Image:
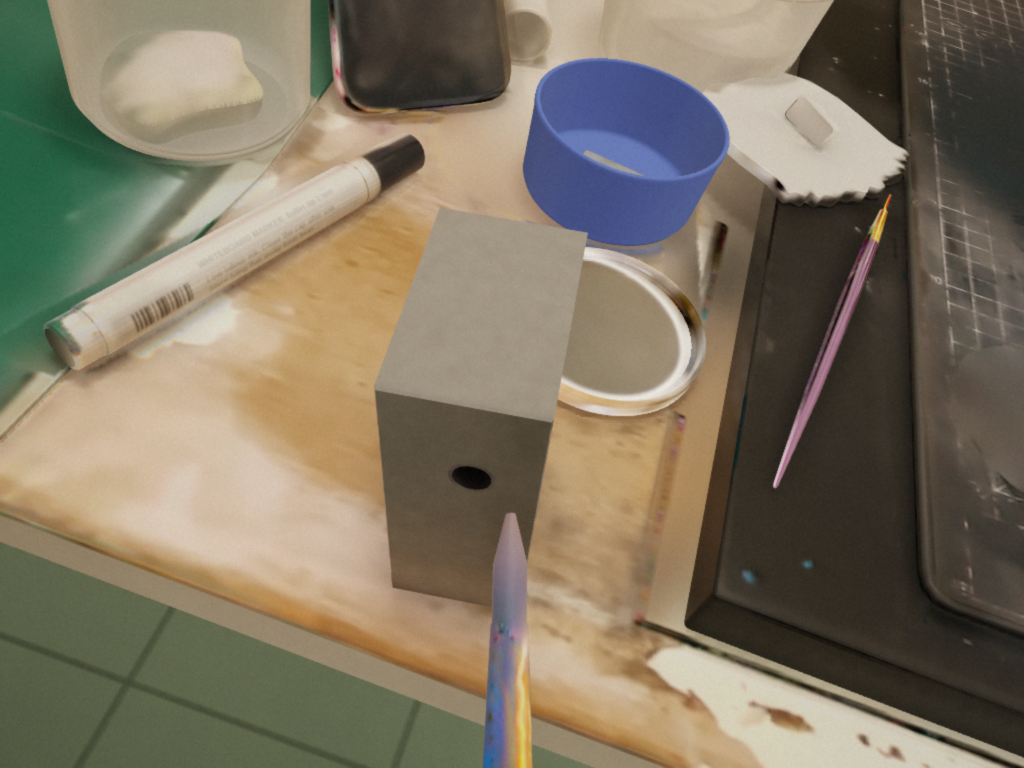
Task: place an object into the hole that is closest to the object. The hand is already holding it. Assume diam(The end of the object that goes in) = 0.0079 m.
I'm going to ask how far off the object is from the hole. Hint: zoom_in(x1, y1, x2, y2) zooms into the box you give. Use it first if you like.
zoom_in(370, 430, 650, 710)
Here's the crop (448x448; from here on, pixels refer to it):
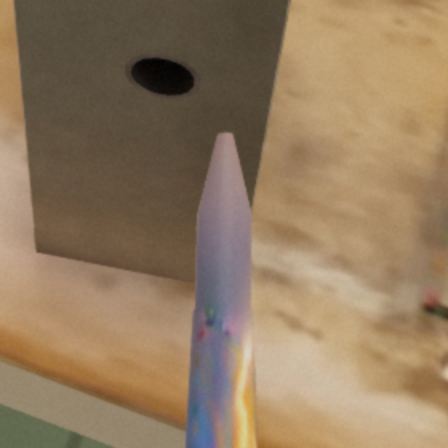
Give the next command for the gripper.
Swing the object's rear end 11.1 degrees left and 13.5 degrees towards the camera, pivoting on its leading end. Move the object 9.5 mm left and 3.7 mm away from the camera. Then slide it straight in.
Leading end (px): (225, 134)
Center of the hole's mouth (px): (162, 77)
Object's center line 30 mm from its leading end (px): (222, 386)
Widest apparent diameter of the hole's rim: 65 px
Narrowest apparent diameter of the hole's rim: 35 px
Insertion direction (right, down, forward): [0.17, -0.75, 0.64]
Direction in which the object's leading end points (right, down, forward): [0.01, -0.90, 0.43]
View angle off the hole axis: 57.4 degrees
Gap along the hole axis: 8.6 mm
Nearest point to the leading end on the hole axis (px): (148, 132)
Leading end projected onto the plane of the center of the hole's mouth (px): (236, 77)
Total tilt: 17.4 degrees
